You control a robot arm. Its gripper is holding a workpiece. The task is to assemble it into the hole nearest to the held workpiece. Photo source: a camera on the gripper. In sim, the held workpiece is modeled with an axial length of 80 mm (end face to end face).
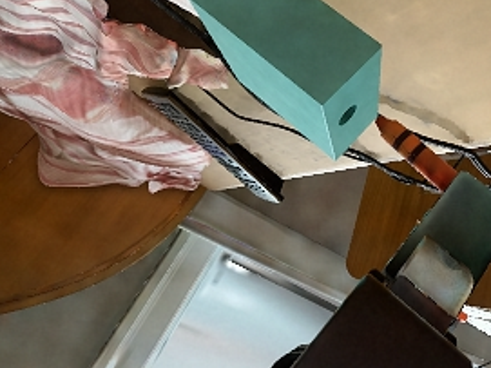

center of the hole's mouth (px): [347, 115]
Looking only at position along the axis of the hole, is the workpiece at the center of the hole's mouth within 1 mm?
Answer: no
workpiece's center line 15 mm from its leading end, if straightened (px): [412, 146]
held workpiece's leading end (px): [377, 118]
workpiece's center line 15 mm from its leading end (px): [410, 147]
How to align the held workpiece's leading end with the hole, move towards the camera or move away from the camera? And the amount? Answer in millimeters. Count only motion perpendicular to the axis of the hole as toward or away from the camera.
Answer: 0.1 mm towards
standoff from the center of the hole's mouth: 8.9 mm
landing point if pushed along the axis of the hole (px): [357, 103]
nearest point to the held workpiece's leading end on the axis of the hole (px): [367, 131]
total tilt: 4°
